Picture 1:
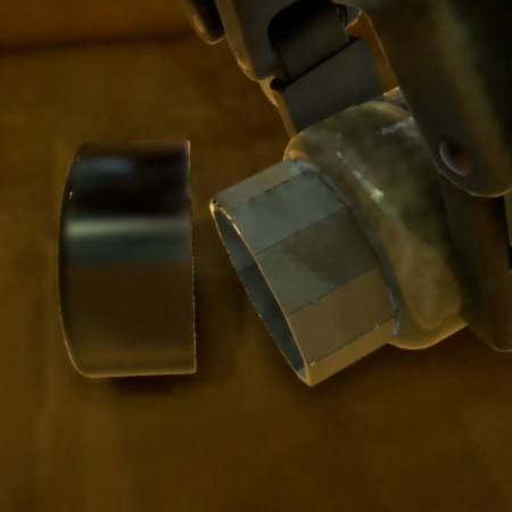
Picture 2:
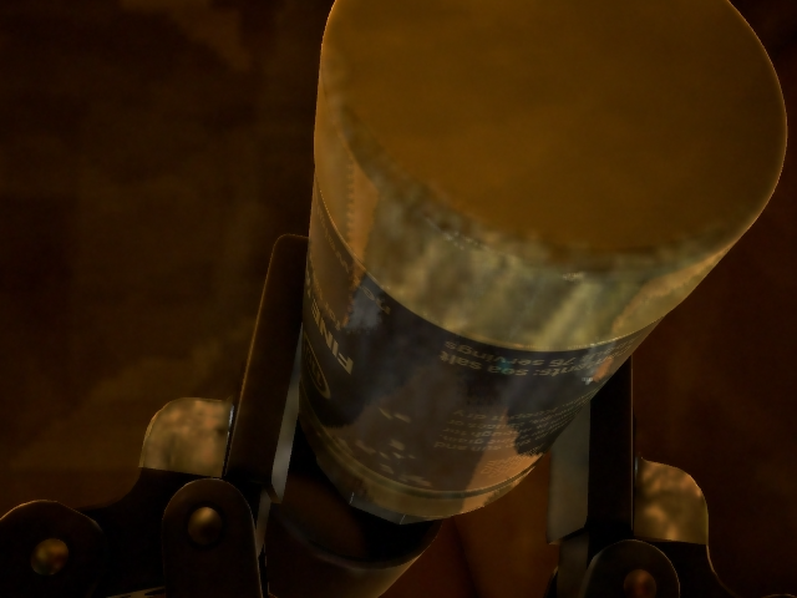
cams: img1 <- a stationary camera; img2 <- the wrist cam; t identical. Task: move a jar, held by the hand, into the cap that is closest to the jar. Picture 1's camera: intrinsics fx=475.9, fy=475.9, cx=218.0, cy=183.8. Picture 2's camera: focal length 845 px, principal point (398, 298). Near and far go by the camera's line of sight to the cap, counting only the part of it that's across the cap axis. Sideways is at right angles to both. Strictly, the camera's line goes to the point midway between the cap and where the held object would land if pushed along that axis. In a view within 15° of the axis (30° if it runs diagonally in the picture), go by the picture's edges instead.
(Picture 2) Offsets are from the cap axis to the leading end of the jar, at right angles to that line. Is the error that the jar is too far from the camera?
Yes

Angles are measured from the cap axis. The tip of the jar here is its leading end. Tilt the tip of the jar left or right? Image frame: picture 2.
Left

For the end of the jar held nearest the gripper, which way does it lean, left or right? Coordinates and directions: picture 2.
left

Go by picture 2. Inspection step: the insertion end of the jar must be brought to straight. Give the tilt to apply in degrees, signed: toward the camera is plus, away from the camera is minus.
24.4°

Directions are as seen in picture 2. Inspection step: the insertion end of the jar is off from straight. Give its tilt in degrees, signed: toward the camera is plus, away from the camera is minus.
-24.4°

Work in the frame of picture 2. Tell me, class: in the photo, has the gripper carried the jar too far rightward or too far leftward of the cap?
It has carried it too far rightward.
